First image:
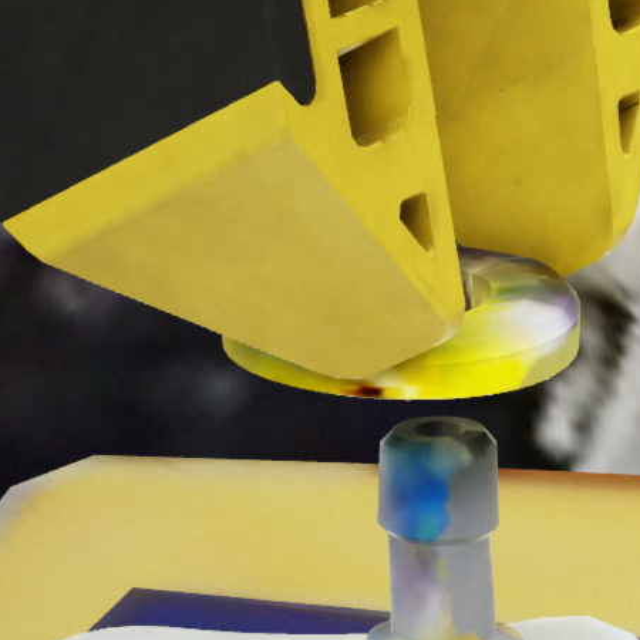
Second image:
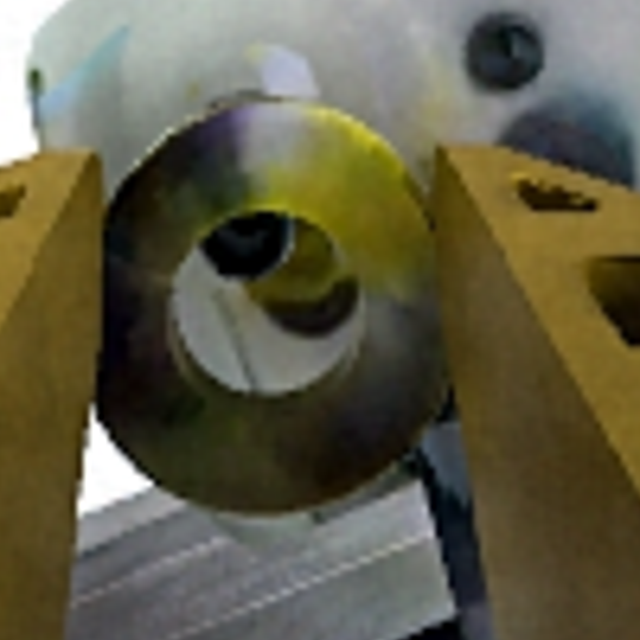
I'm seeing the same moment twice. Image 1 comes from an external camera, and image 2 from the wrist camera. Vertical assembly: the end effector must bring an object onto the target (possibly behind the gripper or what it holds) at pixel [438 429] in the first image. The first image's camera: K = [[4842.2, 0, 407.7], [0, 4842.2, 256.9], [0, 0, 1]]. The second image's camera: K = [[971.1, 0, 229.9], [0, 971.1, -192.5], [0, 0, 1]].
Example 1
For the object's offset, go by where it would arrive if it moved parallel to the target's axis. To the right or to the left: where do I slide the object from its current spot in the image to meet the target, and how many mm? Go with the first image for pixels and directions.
To the right, 3 mm

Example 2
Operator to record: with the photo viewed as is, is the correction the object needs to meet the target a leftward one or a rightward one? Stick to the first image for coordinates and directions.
Rightward
